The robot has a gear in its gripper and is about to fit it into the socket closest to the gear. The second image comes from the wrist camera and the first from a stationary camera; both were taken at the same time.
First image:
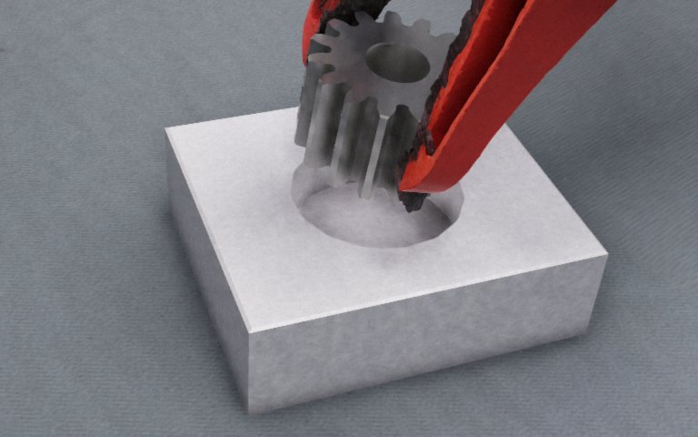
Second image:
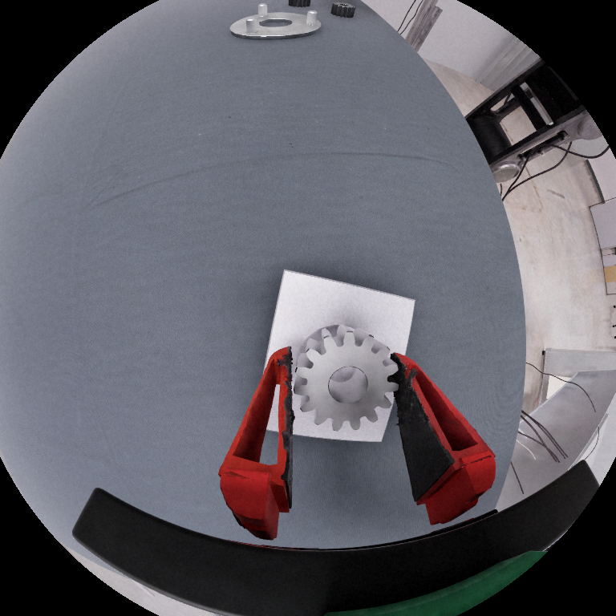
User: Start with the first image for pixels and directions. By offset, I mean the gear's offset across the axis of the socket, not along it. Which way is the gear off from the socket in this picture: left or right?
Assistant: left

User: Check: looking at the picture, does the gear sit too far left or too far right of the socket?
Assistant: Too far left

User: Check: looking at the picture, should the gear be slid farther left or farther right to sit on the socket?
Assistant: Farther right

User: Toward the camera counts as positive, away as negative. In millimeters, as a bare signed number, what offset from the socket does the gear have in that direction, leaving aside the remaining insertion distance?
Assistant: 2.1

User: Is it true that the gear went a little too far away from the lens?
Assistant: No

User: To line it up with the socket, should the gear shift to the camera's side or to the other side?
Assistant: the other side

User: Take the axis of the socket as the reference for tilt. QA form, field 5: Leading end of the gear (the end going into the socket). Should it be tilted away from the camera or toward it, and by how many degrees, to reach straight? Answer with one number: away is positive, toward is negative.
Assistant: -3°

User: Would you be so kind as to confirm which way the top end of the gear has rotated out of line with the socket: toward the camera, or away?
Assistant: Toward

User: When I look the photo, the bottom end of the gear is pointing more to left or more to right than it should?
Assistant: left
